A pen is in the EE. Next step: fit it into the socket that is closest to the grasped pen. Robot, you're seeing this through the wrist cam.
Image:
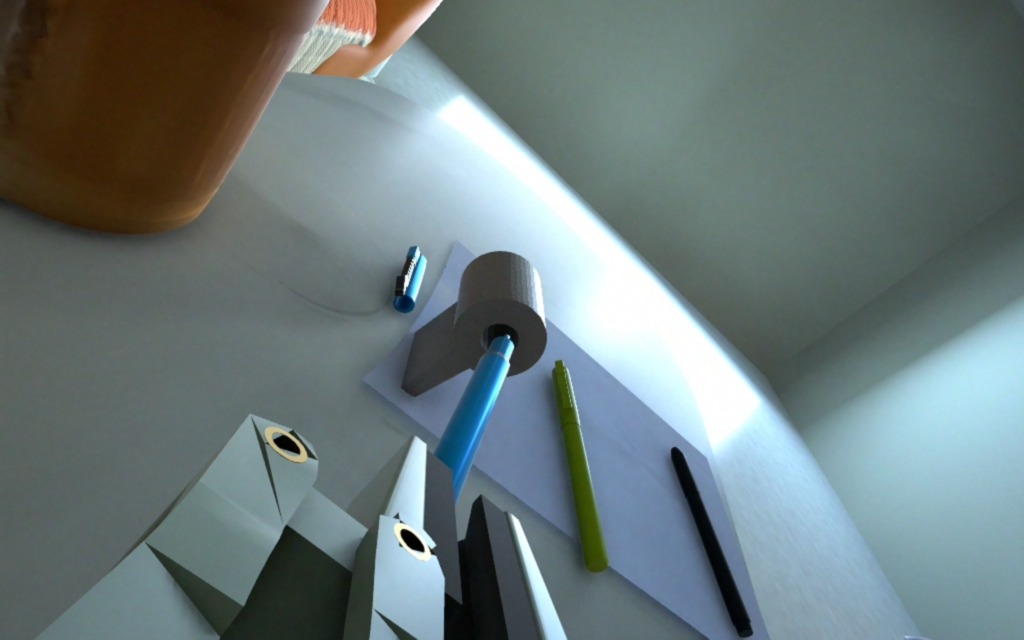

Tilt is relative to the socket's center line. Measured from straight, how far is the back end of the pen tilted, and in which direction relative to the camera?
6°, toward the camera
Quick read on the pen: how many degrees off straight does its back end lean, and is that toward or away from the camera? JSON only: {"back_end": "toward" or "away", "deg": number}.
{"back_end": "toward", "deg": 6}
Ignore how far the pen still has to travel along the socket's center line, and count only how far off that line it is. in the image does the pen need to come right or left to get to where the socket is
left
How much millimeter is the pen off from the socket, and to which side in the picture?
3.1 mm to the right
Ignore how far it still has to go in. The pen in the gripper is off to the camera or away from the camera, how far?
To the camera, 9.2 mm.
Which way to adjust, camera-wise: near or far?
Far.
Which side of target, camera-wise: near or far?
Near.
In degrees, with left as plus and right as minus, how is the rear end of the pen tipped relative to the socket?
+12°
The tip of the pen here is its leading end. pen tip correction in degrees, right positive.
-12
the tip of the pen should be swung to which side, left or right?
left
